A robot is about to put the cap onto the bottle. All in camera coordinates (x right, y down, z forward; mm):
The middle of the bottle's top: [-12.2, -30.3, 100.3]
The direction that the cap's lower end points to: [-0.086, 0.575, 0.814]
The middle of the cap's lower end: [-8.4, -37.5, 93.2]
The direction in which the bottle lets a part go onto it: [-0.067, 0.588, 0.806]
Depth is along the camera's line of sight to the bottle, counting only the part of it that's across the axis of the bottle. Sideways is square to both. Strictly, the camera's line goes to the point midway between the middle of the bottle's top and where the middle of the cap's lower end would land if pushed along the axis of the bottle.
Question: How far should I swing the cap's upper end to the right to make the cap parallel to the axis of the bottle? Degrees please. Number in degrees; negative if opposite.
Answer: -1
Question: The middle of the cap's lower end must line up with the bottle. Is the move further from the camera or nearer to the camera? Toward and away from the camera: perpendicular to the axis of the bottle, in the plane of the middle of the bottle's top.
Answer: nearer
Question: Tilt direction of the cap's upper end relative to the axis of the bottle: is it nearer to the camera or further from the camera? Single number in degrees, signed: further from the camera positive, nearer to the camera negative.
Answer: -1
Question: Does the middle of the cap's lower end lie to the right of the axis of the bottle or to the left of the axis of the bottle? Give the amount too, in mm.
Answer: 3 mm right
